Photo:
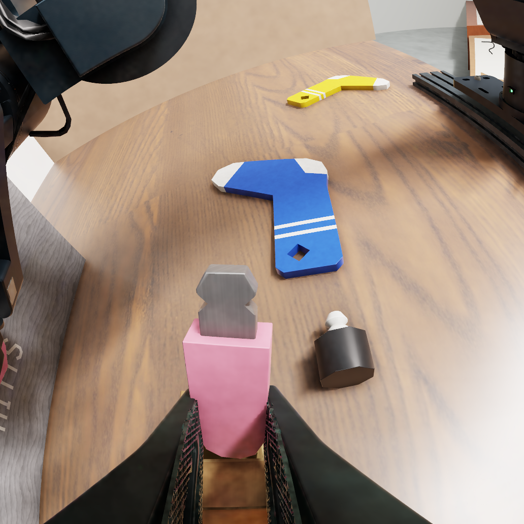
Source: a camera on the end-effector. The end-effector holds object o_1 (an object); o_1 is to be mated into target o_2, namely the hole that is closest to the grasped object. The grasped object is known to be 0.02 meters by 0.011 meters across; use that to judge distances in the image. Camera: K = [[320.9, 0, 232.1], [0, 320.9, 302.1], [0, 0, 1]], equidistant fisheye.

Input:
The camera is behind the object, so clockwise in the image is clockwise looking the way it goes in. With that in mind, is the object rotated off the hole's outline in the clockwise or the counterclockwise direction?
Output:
It's rotated off in the clockwise direction.
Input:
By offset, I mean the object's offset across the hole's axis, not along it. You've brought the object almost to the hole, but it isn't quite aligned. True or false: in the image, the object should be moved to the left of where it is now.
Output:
True
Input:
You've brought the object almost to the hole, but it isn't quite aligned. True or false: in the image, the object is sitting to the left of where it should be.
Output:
False
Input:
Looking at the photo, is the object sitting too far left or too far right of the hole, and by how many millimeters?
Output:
Too far right, 1 mm
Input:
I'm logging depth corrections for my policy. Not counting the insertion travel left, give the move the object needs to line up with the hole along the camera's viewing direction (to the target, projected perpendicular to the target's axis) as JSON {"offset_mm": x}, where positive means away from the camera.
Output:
{"offset_mm": 7}
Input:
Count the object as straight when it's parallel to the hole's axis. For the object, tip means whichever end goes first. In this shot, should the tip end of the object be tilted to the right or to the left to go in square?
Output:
It should be tilted to the left.
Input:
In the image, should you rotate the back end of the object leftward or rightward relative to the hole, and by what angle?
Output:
Rightward, 3°
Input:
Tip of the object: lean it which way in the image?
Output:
Left
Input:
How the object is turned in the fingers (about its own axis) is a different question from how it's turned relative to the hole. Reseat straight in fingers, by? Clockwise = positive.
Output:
-10°
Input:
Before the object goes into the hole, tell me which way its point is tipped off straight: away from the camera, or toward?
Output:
Away
